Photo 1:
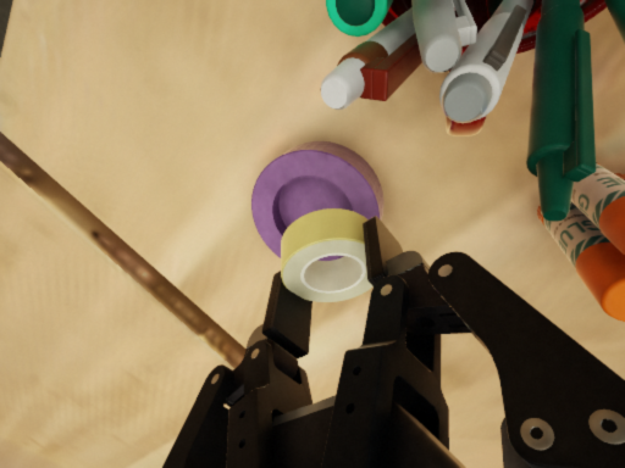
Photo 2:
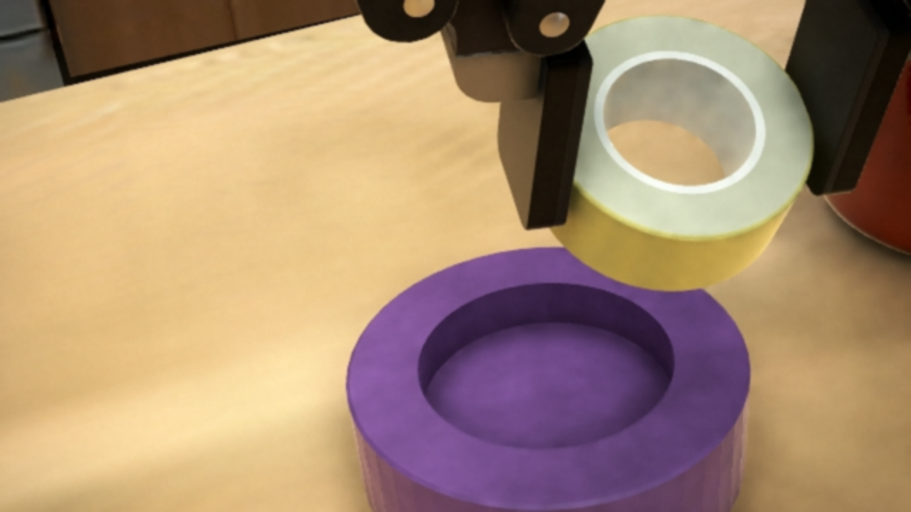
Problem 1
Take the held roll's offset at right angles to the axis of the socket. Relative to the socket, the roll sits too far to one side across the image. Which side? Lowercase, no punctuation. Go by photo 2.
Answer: right
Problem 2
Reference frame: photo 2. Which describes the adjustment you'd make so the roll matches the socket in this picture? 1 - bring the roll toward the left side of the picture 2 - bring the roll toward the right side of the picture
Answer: 1
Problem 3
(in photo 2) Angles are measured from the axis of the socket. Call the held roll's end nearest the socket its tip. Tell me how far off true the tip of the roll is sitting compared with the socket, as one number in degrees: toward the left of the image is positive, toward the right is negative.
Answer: 11.1°
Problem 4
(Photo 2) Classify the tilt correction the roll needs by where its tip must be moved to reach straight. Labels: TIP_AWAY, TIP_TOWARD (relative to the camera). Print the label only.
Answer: TIP_TOWARD
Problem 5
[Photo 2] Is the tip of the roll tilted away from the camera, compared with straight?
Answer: Yes
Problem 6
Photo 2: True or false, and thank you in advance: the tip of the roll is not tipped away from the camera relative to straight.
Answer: False
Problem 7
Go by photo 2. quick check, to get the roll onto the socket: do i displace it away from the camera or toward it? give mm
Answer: away from the camera, 1.3 mm
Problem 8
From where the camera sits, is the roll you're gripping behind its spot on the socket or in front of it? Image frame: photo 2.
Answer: In front
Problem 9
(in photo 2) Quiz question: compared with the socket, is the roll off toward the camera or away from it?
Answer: Toward it
